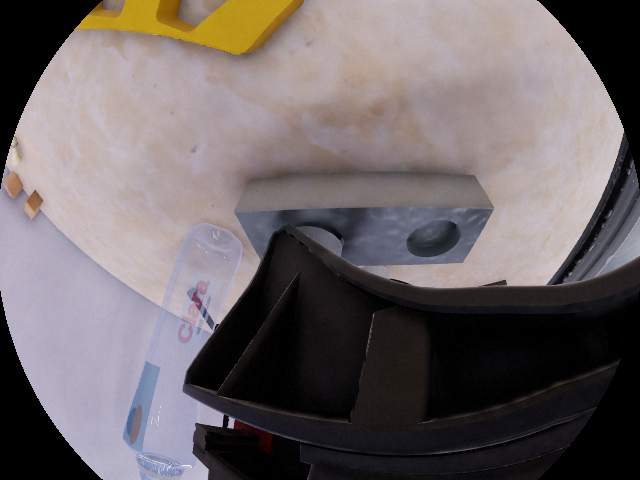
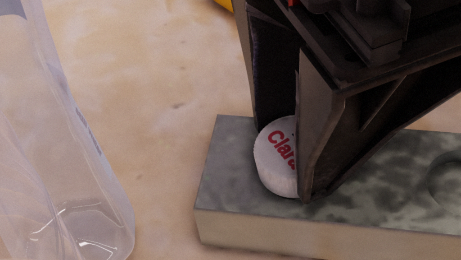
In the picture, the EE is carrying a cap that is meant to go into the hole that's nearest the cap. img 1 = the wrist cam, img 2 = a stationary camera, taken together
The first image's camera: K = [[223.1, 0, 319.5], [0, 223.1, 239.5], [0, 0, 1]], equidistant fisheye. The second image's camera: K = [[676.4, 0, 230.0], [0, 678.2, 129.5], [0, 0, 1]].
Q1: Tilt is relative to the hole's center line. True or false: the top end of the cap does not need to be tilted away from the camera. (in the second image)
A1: False
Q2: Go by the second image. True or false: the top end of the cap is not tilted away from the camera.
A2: True
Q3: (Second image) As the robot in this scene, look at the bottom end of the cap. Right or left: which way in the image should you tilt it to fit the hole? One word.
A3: left
